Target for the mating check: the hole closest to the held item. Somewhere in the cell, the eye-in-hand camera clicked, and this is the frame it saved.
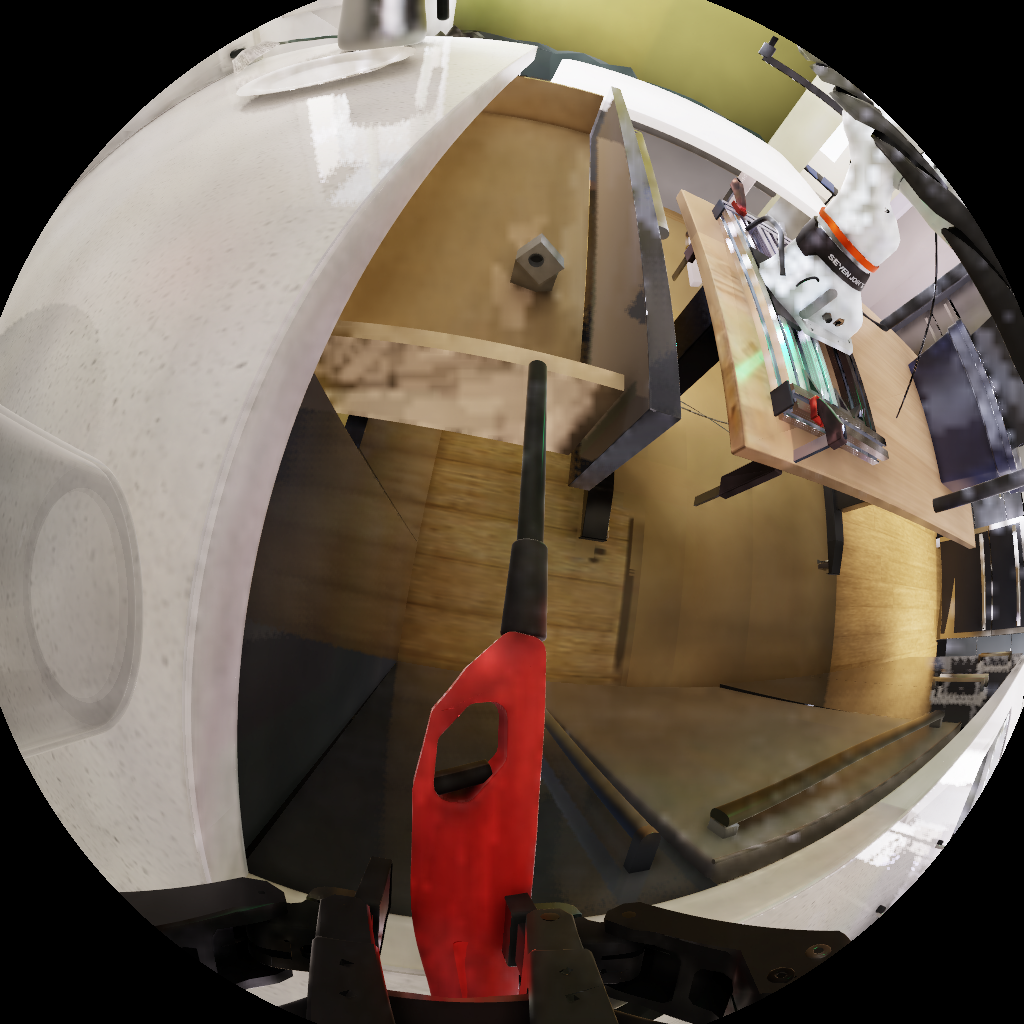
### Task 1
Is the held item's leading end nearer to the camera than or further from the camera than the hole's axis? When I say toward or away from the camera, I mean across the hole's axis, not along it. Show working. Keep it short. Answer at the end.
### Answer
Leading end at [537, 366], hole at [536, 260]
Gap along the axis ≈ 167.0 mm
Pushed straight in, it lands at [543, 259]
Its miss has a component of 1.9 px nearer to the camera
Scale that way ≈ 1.0 px/mm
Offset = 1.9 / 1.0 = 1.9 mm
Final answer: Nearer
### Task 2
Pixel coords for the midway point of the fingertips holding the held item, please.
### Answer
[442, 887]
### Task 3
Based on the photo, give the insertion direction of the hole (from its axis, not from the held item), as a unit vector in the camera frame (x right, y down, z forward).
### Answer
[0.08, -0.85, 0.52]
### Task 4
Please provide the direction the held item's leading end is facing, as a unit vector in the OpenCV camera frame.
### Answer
[0.08, -0.86, 0.51]
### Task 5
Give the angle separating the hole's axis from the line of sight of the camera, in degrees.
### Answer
20°
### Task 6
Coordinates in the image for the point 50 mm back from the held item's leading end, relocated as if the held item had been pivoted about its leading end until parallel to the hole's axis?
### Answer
[533, 434]
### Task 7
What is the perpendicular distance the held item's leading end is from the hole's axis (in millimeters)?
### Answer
6.9 mm
